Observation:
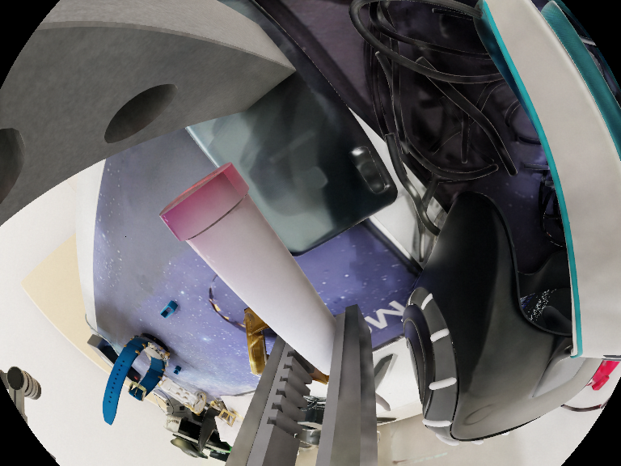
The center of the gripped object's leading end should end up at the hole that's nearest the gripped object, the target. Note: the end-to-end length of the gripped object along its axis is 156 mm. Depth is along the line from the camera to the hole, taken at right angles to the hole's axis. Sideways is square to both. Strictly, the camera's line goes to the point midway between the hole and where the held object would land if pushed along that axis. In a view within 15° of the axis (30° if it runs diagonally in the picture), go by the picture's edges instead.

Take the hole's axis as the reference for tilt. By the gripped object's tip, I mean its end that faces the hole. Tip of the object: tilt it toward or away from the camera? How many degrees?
Away, 7°

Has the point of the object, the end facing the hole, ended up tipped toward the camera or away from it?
Toward the camera

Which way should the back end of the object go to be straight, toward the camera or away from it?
Toward the camera, by 7°.

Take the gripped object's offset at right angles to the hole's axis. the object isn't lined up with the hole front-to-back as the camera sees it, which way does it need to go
back, away from the camera

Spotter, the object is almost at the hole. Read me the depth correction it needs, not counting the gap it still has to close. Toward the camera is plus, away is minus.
-2.7 mm

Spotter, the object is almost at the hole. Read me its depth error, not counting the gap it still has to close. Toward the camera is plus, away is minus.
+2.7 mm

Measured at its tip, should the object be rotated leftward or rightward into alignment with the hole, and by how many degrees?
Leftward, 4°

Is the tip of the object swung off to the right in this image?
Yes.
